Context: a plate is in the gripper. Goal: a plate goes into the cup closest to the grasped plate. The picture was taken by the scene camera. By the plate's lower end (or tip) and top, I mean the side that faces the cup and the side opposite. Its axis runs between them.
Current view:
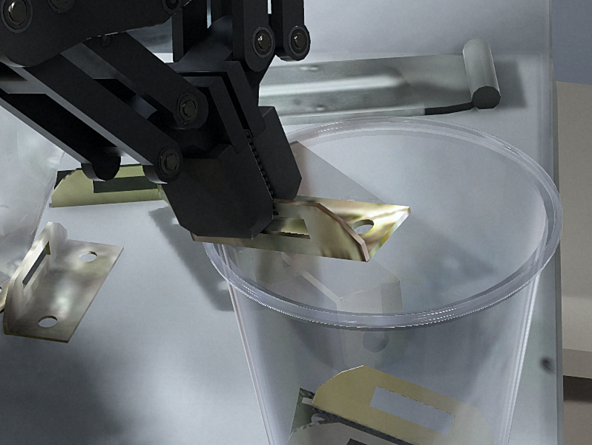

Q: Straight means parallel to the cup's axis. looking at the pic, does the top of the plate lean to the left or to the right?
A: left
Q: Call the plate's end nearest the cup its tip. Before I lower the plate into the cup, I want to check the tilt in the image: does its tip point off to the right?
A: Yes
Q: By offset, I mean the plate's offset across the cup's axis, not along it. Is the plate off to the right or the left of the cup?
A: It's off to the left.
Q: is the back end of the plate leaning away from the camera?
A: yes
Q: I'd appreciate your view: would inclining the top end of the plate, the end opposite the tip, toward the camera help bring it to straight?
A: Yes
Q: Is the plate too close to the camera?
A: Yes.
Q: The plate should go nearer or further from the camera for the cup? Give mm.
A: Further, 14.6 mm.
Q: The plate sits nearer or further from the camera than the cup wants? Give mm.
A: Nearer, 14.6 mm.
